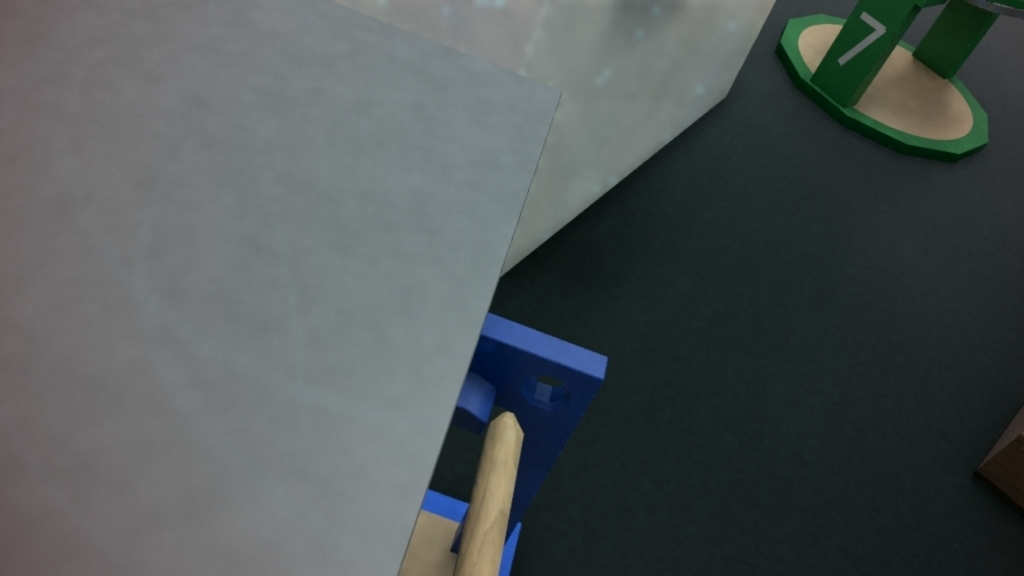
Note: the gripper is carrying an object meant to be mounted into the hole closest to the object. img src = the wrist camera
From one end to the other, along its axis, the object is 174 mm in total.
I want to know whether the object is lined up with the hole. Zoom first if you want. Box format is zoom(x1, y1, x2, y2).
zoom(410, 270, 670, 530)
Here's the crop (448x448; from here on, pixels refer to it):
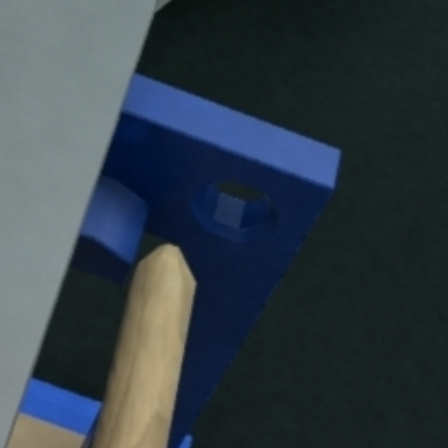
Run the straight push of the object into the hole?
No. Tilt the object's rear end 2.8 deg to the left and 12.3 deg away from the viewer, pivoting on its leading end. Move the object 7.3 mm to the right and 2.3 mm away from the viewer. Then slide it straight in.
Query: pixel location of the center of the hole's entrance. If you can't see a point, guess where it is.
(234, 211)
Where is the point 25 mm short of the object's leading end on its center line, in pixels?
(142, 383)
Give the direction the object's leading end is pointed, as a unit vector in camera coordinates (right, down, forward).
[0.13, -0.51, 0.85]
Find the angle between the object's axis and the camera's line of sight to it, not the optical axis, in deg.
39.7 deg
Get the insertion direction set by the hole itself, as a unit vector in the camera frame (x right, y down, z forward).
[0.21, -0.66, 0.72]
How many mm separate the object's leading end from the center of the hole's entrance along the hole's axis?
12.1 mm
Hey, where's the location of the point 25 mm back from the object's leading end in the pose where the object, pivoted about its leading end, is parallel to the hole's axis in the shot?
(125, 408)
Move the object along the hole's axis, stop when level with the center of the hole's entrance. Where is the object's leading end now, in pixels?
(187, 187)
